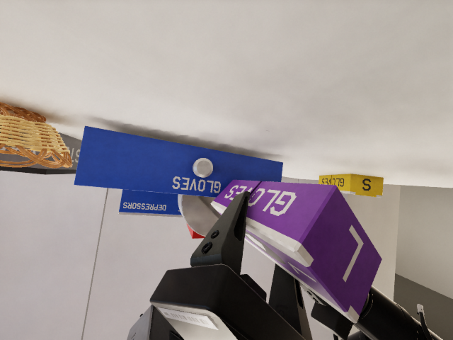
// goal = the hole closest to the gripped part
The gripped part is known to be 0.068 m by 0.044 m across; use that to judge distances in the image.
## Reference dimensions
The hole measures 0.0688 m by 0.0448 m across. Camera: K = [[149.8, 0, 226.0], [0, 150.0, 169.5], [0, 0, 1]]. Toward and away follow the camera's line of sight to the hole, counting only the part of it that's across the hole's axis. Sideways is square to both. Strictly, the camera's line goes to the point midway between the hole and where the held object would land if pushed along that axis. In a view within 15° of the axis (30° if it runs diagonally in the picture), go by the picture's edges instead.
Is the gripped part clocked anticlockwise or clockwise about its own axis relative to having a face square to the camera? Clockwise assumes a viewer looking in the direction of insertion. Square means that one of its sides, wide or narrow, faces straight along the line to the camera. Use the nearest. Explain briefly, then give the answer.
Across its leading end, its midline runs from (227, 221) to (248, 196)
Square to the camera, that would run from (231, 224) to (244, 193)
So it's rolled about 22° clockwise
Answer: clockwise
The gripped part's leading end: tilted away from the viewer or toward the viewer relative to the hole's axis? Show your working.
Leading end at (238, 208)
50 mm back along its center line: (261, 218)
If it were straight, that would be at (262, 220)
The difference has a component of 1.9 px toward the viewer
At about 0.76 px/mm, that's 1.9 / 0.76 = 2.5 mm
Its tail end leans asin(2.5 / 50) = 3° that way, so its leading end points away from the viewer
Answer: away
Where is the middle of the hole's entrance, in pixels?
(219, 199)
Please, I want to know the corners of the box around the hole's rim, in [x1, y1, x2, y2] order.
[196, 176, 239, 223]
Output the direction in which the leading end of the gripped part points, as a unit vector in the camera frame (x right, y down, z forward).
[-0.40, 0.04, 0.92]
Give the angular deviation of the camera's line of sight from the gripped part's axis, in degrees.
30
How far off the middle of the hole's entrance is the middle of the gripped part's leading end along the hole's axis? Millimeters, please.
Can't tell exactly at this size: about 56 to 83 mm. A closer look would settle it.
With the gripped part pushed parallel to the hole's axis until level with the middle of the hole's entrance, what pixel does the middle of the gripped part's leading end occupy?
(219, 200)
